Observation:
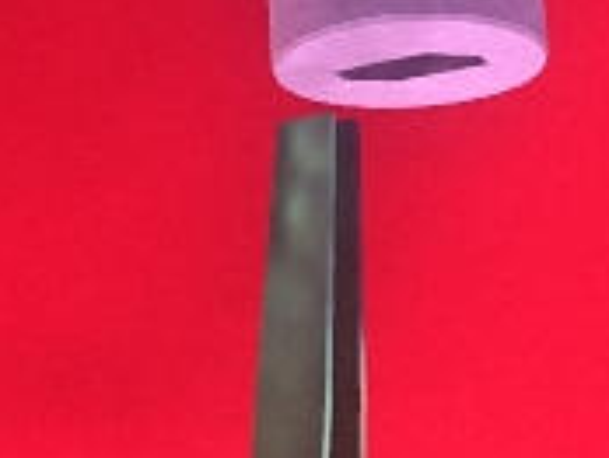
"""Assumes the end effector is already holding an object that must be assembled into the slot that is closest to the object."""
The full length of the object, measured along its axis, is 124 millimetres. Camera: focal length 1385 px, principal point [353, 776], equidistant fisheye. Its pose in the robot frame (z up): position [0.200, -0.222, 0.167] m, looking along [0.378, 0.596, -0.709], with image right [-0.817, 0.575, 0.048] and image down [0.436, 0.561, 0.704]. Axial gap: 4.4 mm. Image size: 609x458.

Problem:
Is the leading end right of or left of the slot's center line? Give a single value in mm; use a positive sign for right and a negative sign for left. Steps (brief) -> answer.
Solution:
Leading end at [318, 119], slot at [410, 67]
Gap along the axis ≈ 4.4 mm
Pushed straight in, it lands at [315, 70]
Its miss has a component of 95.2 px left
Scale that way ≈ 12.0 px/mm
Offset = 95.2 / 12.0 = 7.9 mm
Answer: -7.9
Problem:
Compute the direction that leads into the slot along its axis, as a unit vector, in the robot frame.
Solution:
[-0.45, -0.69, -0.57]
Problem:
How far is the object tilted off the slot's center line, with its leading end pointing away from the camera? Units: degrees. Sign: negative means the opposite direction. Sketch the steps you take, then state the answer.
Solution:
If it were straight, the object would be seen about 73° from end-on
It's seen about 64° from end-on
Its tail end leans 73 - 64 = 9° toward the camera, so its leading end points away from the camera
Answer: 9
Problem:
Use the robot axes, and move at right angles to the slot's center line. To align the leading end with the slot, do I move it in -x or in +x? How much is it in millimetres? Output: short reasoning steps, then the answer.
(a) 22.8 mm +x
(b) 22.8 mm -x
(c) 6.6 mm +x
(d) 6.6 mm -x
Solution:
Move right ≈ 7.9 mm, along [-0.85, 0.52, 0.04]
Move away from the camera ≈ 0.6 mm, along [0.27, 0.50, -0.82]
x: 7.9 × -0.85 + 0.6 × 0.27 = -6.6 mm
Answer: d
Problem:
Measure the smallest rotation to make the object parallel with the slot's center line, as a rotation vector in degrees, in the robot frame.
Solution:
[-9, 2, 4]
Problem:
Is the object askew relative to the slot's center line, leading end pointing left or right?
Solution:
right
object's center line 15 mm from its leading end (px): [312, 284]
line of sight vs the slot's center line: 71°
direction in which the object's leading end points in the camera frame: [0.02, -1.00, -0.02]
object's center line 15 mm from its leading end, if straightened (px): [328, 290]
